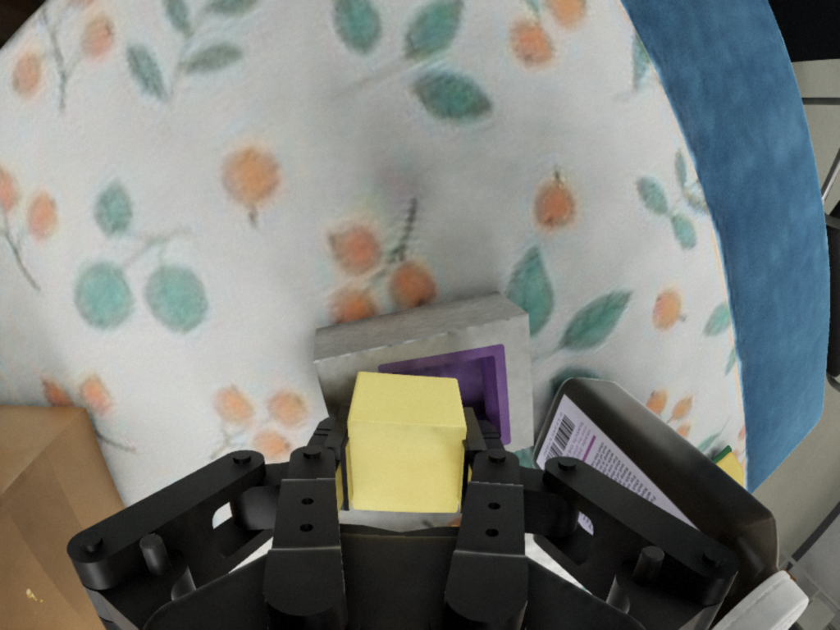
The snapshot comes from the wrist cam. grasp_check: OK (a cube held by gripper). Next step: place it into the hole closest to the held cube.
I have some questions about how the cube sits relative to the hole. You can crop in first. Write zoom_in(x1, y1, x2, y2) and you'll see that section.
zoom_in(280, 310, 590, 620)
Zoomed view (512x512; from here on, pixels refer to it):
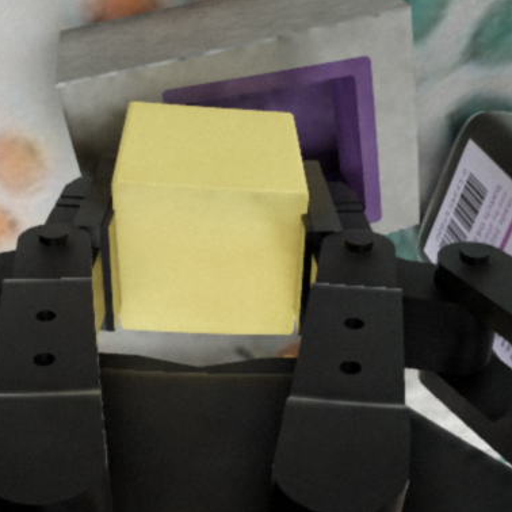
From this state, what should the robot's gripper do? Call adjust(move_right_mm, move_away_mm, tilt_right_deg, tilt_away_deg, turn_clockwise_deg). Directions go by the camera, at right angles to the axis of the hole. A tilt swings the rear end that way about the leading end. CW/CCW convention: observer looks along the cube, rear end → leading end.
adjust(16.6, 6.9, 10, 5, -10)
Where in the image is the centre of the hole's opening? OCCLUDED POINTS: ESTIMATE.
(282, 163)
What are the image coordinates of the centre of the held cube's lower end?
(211, 177)
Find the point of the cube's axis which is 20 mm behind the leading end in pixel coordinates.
(209, 226)
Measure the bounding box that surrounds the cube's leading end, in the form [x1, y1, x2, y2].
[128, 100, 294, 245]
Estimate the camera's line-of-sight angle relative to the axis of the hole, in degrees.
34
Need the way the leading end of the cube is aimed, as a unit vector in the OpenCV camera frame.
[-0.01, -0.29, 0.96]
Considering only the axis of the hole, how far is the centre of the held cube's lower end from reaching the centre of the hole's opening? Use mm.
4.2 mm
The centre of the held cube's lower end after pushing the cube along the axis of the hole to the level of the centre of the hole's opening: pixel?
(208, 168)
